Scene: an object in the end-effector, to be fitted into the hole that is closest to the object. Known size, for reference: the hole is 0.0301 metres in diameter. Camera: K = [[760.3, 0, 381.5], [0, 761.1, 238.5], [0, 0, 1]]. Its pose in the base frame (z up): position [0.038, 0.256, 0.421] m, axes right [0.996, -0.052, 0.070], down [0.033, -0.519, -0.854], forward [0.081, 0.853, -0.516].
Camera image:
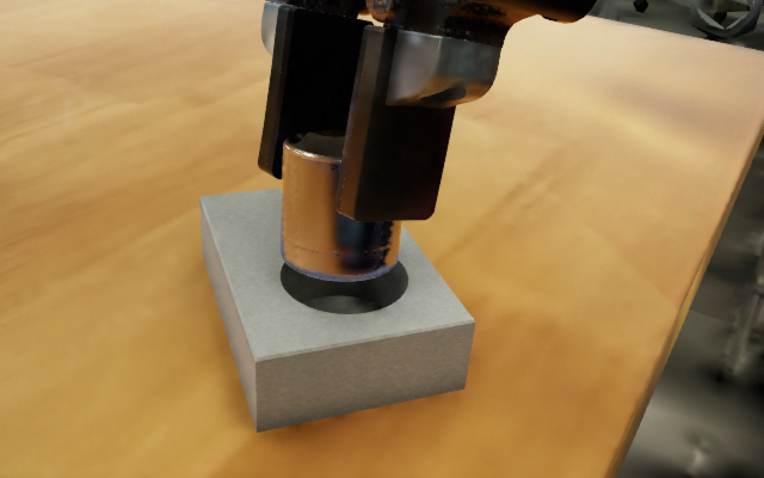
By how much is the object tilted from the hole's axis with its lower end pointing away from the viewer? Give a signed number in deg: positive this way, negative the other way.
-10.7
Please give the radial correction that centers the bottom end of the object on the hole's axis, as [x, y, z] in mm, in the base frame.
[1.5, 0.8, 0.0]
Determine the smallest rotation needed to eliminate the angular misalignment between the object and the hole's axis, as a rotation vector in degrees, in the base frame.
[11, -1, 0]
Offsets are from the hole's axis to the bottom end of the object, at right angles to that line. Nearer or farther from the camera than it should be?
nearer
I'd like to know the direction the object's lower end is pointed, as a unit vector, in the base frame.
[-0.01, -0.19, -0.98]
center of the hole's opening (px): (344, 275)
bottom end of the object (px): (339, 261)
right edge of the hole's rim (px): (408, 278)
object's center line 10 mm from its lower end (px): (341, 220)
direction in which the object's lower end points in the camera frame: [-0.07, 0.94, 0.35]
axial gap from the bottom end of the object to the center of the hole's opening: 5 mm
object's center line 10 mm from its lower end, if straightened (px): (341, 223)
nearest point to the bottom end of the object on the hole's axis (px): (345, 259)
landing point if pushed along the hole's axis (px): (338, 277)
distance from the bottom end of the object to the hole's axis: 2 mm
